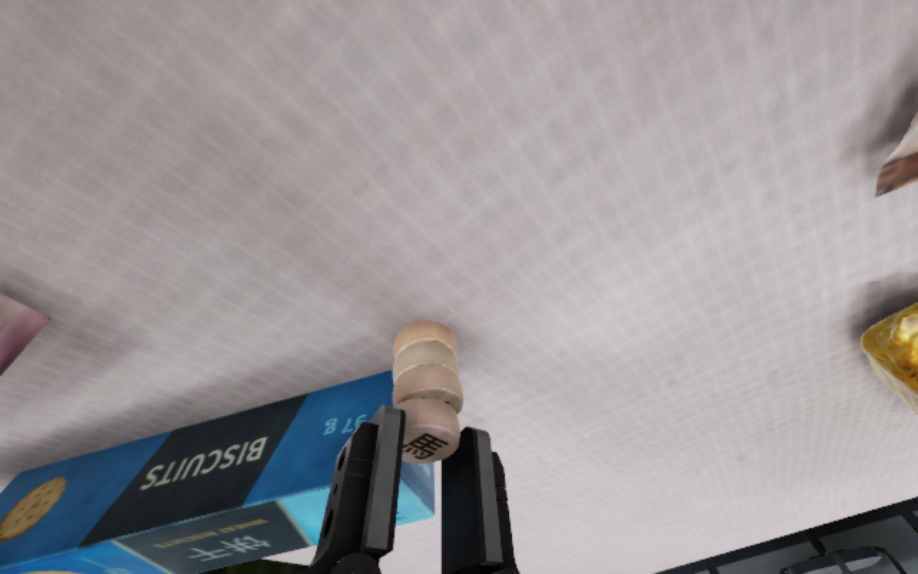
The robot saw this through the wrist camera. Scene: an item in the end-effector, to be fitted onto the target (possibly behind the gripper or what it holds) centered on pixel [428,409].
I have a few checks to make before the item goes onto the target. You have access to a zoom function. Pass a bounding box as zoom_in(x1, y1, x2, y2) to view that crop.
zoom_in(320, 340, 490, 510)
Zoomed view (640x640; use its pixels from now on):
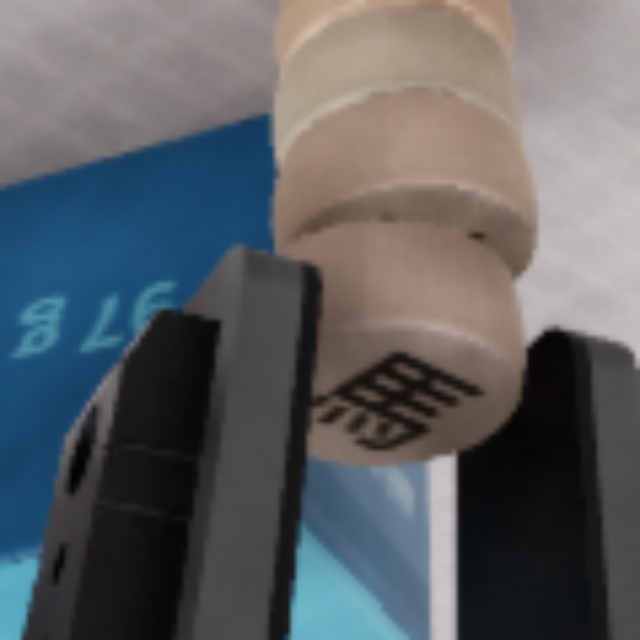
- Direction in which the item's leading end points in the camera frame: [-0.06, -0.63, 0.78]
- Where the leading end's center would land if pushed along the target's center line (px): x=384, y=271
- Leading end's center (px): x=385, y=293
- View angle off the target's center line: 59 degrees
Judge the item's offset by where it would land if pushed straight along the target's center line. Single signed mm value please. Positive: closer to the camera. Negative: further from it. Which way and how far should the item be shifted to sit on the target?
1.4
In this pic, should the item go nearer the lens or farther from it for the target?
Nearer
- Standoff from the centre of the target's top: 2.2 mm
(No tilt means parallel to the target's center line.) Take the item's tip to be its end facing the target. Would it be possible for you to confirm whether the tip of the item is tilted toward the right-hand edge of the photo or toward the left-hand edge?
It is tilted toward the right-hand edge.
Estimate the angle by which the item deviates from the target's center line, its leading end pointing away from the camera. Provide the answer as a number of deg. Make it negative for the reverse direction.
2
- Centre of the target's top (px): x=408, y=261
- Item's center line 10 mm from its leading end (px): x=383, y=396
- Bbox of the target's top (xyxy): [277, 184, 538, 330]
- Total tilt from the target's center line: 4 degrees
